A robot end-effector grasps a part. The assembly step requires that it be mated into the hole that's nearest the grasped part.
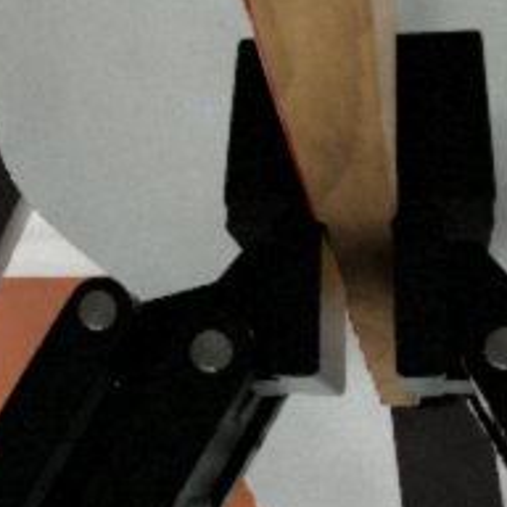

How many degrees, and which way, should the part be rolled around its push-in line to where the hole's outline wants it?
6° counterclockwise.
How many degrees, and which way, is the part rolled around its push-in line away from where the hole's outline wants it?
6° clockwise.
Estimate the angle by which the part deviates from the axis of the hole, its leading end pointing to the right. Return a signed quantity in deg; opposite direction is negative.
1
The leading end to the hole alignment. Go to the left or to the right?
Right
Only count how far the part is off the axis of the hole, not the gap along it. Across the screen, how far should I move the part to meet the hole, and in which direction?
5 mm to the right
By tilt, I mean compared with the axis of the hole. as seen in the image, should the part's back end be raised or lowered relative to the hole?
it should be lowered.
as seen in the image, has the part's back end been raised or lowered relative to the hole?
it's been raised.
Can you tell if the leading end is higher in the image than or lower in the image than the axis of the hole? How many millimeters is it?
1 mm lower
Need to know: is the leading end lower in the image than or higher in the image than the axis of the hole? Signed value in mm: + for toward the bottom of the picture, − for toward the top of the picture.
1
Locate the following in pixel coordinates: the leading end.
x=400, y=344
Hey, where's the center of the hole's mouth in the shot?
x=427, y=340
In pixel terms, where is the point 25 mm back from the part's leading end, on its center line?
x=392, y=303
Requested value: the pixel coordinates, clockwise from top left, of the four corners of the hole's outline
x=396, y=279, x=442, y=273, x=461, y=402, x=412, y=409
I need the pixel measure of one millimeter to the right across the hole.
5.4
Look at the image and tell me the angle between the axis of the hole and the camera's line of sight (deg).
12
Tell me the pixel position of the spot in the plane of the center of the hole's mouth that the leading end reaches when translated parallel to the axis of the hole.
x=400, y=346
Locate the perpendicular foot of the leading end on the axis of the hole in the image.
x=427, y=337
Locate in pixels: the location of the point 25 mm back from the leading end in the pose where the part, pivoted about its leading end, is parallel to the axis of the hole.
x=396, y=312
